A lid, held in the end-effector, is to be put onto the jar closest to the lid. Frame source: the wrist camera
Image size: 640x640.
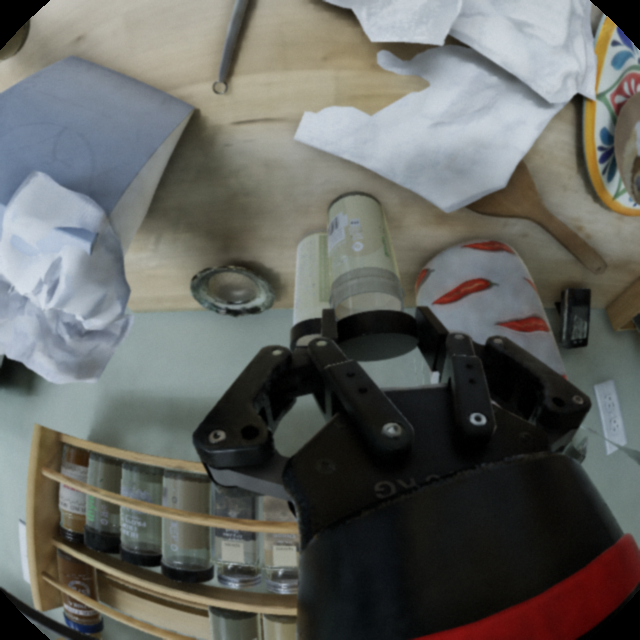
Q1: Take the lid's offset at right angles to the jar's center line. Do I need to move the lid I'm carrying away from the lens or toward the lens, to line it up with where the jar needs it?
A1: I need to move it away from the lens.

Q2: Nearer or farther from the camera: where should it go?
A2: farther

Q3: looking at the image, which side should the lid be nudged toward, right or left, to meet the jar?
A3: left

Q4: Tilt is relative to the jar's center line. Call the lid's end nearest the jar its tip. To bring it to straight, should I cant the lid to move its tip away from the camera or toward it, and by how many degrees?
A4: Tip away from the camera, 5°

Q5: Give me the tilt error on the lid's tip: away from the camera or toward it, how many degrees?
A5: Toward the camera, 5°

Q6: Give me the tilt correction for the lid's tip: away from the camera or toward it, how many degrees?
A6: Away from the camera, 5°
